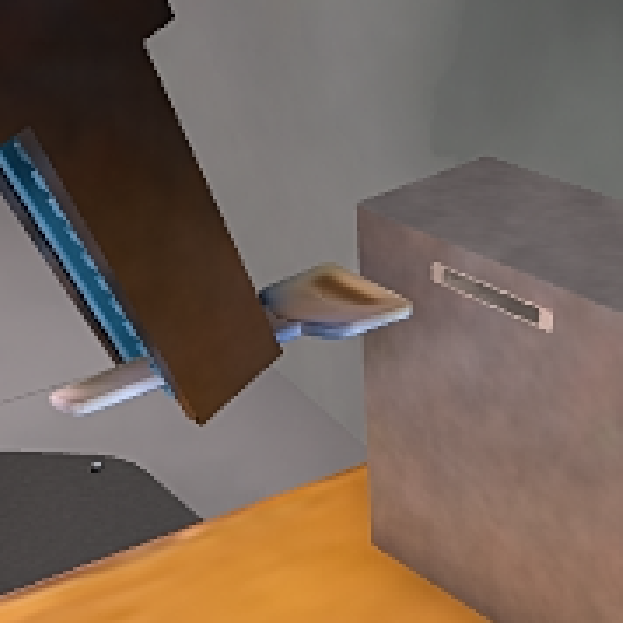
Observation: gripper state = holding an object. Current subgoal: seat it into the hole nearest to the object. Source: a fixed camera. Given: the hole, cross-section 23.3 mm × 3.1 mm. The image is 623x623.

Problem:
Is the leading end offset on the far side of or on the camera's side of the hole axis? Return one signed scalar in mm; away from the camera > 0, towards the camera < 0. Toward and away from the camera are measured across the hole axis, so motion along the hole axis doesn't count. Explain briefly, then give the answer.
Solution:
Leading end at (372, 285), hole at (490, 295)
Gap along the axis ≈ 18.6 mm
Pushed straight in, it lands at (449, 252)
Its miss has a component of 21.2 px away from the camera
Scale that way ≈ 3.78 px/mm
Offset = 21.2 / 3.78 = 5.6 mm
Answer: 5.6
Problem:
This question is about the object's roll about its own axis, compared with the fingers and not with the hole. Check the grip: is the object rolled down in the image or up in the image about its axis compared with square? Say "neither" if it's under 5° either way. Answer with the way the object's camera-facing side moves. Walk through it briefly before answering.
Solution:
Across its leading end, its midline runs from (372, 278) to (372, 291)
Square in the fingers, that would run from (372, 278) to (372, 291)
So it's rolled about 0°
Answer: neither
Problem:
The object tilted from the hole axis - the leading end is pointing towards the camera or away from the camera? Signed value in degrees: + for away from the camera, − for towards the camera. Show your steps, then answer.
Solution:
If it were straight, the object would be seen about 53° from end-on
It's seen about 51° from end-on
Its rear end leans 53 - 51 = 2° towards the camera, so its leading end points away from the camera
Answer: 2
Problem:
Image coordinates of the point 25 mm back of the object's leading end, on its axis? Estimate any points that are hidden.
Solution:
(256, 329)
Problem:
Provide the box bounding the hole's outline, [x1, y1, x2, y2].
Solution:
[443, 267, 540, 325]
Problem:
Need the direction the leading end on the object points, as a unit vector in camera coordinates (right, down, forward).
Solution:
[0.69, -0.42, 0.59]
